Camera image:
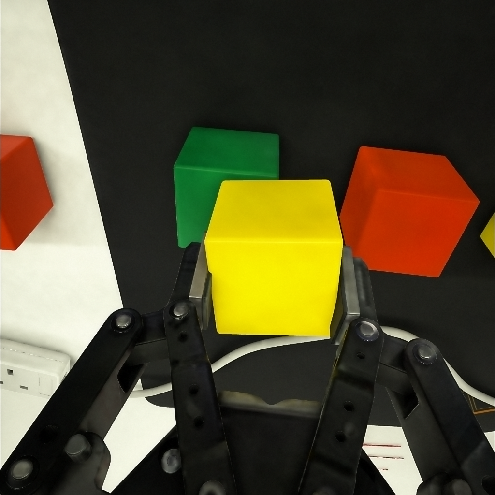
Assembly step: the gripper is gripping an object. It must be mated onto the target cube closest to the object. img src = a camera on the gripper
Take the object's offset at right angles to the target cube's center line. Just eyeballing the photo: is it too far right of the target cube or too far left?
It's too far right.

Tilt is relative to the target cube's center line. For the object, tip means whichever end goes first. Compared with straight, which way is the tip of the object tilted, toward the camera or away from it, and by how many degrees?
Away from the camera, 3.0°

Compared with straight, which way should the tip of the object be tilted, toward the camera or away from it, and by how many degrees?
Toward the camera, 3.0°

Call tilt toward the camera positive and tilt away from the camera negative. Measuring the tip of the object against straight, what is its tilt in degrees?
-3.0°

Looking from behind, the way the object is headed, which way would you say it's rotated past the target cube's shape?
Counterclockwise.

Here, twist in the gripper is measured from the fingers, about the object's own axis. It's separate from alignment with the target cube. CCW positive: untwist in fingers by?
-6.6°
